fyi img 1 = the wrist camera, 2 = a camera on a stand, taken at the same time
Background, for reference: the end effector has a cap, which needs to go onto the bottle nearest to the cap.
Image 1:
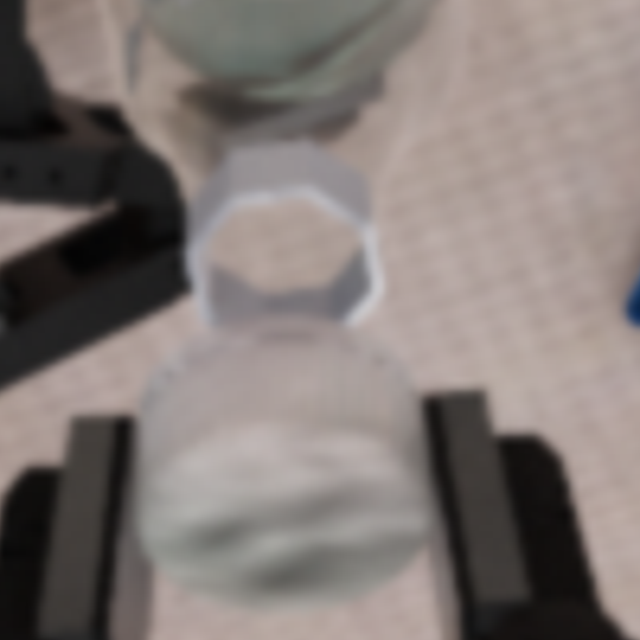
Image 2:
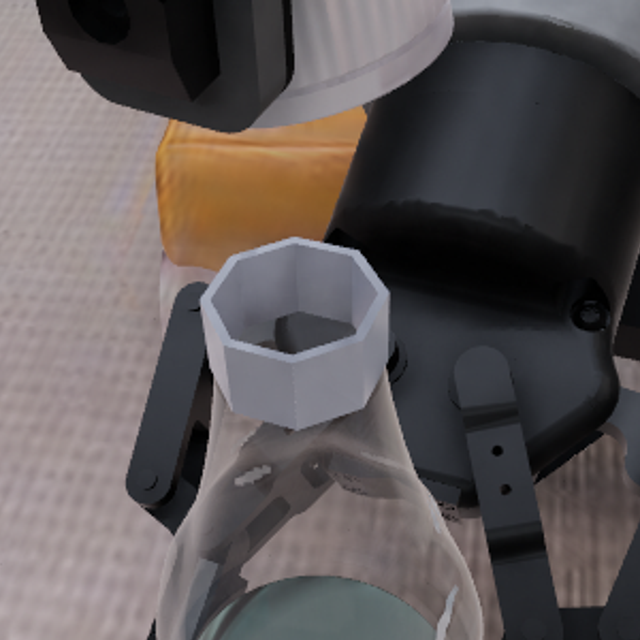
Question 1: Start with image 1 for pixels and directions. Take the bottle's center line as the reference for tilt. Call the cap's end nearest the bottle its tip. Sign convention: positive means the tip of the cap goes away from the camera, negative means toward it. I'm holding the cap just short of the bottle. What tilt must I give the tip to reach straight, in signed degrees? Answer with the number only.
12

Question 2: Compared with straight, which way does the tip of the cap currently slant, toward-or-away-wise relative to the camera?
Toward the camera

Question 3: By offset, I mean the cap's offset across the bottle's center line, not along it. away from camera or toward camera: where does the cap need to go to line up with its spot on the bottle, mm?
away from camera, 4.2 mm

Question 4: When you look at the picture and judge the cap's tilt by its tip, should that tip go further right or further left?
The tip should go further right.

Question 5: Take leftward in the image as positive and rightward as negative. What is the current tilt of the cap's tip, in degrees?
2°
